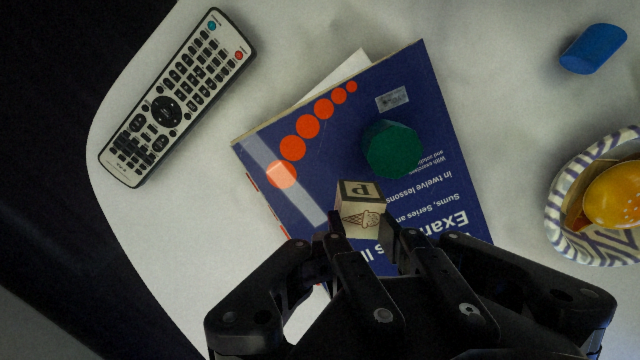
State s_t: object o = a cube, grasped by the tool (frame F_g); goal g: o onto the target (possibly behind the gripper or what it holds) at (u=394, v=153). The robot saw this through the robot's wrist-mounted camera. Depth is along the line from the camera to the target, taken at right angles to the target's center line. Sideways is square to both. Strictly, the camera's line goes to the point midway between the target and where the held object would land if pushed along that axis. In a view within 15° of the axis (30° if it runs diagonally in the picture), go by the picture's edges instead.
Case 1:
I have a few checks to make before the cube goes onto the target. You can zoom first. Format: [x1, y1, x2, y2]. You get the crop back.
[230, 60, 460, 290]
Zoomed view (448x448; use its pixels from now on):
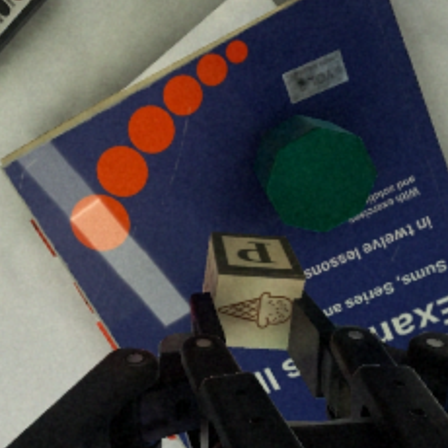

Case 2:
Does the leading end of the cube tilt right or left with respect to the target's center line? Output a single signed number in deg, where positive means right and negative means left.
-1

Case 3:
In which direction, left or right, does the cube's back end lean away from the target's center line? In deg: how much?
Right, 1°

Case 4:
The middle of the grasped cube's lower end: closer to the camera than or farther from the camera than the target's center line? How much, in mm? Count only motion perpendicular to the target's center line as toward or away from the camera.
Farther, 17.7 mm

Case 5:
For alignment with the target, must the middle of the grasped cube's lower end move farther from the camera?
No

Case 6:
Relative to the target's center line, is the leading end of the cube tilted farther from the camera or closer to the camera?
Closer

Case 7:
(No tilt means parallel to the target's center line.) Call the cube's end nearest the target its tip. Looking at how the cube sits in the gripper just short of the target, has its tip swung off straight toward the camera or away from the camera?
Its tip has swung 8° toward the camera.

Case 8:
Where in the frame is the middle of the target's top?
(321, 182)

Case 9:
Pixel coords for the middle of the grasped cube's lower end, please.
(242, 268)

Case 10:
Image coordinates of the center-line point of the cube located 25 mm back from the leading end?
(253, 306)

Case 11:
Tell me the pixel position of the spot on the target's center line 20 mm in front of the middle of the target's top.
(335, 197)

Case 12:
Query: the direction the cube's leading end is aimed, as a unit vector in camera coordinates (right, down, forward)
[-0.02, -0.45, 0.89]

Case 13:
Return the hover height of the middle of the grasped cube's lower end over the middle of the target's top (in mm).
3.3 mm

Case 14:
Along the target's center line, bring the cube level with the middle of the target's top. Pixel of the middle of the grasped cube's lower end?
(241, 265)

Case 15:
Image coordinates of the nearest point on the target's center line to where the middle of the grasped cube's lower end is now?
(323, 185)
